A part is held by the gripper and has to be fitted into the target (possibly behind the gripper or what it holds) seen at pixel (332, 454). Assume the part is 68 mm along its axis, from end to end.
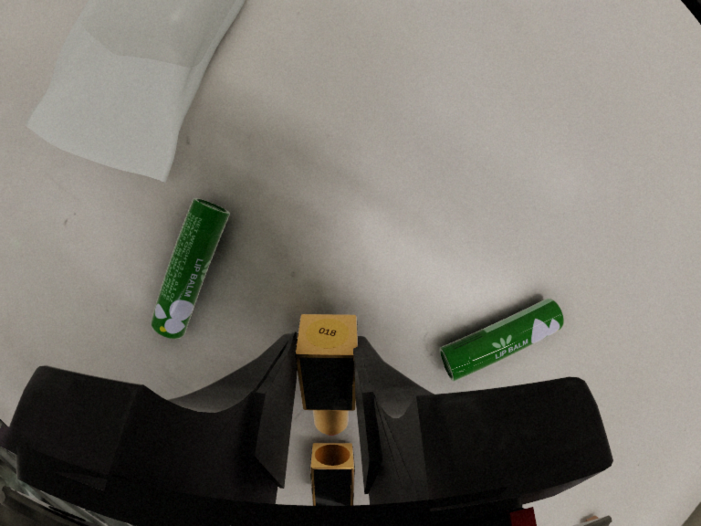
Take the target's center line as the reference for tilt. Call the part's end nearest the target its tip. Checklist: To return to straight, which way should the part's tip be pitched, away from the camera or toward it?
The tip should be pitched 25° toward the camera.
